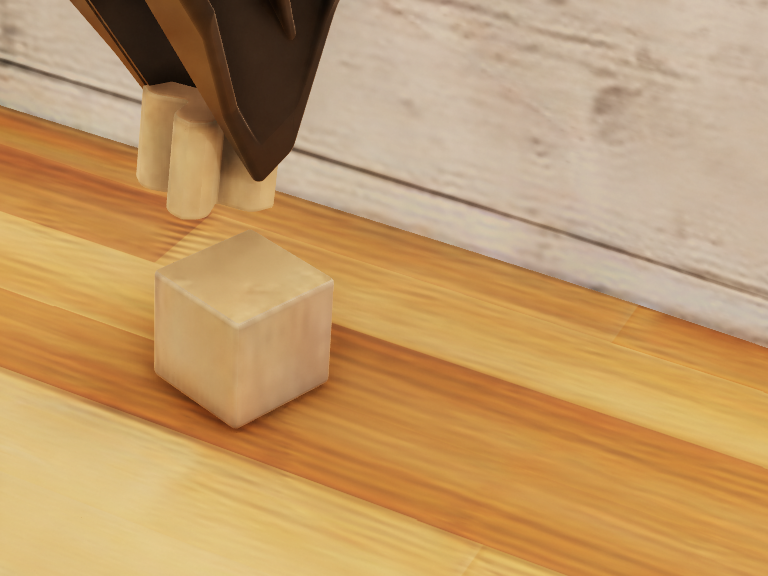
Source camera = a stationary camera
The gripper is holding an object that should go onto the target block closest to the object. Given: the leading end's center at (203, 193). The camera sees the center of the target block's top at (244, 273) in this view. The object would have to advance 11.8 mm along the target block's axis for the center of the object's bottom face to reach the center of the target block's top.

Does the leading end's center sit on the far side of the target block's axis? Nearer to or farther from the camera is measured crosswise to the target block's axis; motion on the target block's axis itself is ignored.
yes
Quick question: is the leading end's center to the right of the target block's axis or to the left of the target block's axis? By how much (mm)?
10 mm left
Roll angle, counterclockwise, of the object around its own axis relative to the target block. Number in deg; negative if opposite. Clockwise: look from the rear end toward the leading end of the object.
-14
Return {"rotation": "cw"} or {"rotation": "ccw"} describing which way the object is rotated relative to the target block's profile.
{"rotation": "cw"}
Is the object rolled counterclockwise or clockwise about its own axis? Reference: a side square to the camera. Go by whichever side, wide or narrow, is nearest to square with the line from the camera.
counterclockwise
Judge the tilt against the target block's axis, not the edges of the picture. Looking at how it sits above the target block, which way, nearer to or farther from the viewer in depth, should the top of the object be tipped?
Toward the viewer
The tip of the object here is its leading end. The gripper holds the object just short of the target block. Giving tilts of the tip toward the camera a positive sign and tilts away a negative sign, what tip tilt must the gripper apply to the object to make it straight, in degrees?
-5°
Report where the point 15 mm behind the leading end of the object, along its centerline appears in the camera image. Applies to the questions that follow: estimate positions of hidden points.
(208, 135)
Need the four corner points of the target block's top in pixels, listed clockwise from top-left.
(151, 268), (250, 225), (336, 277), (238, 325)
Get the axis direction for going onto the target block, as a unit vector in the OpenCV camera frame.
[-0.07, 0.84, 0.54]
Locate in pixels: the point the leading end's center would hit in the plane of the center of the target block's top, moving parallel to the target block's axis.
(202, 236)
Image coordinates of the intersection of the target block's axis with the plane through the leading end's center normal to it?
(246, 229)
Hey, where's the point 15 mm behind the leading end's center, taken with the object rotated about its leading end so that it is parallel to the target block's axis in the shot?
(204, 137)
